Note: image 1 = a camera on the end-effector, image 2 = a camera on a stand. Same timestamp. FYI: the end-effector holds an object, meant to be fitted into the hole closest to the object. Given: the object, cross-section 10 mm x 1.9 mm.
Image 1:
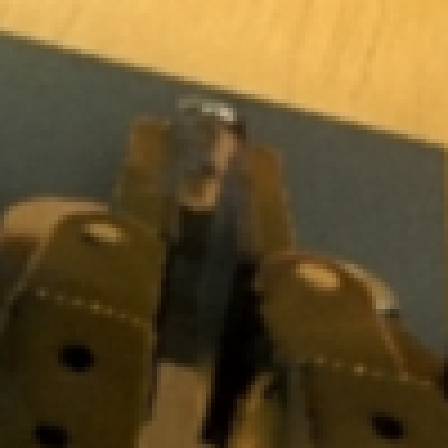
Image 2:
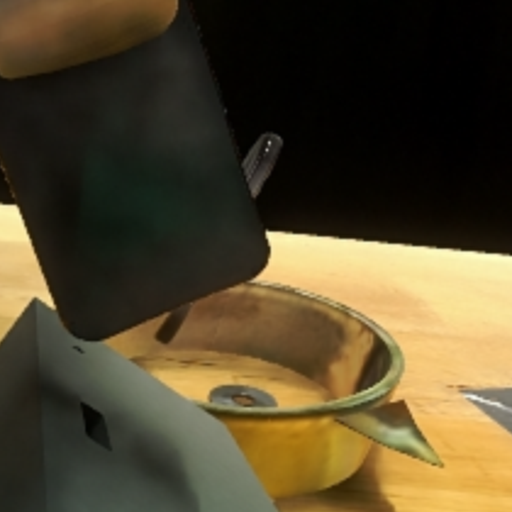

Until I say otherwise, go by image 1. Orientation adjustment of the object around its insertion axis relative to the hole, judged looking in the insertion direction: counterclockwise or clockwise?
counterclockwise

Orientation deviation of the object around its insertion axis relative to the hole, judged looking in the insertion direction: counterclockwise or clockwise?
clockwise

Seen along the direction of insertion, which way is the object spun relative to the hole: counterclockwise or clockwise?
It's spun clockwise.

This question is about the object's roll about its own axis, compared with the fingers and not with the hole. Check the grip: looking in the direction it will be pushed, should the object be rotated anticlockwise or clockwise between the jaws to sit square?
It should be rotated anticlockwise between the jaws.

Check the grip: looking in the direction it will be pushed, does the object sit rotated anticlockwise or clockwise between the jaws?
It sits rotated clockwise between the jaws.

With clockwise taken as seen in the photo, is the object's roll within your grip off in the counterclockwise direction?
No

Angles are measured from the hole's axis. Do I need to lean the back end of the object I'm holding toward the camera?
No.
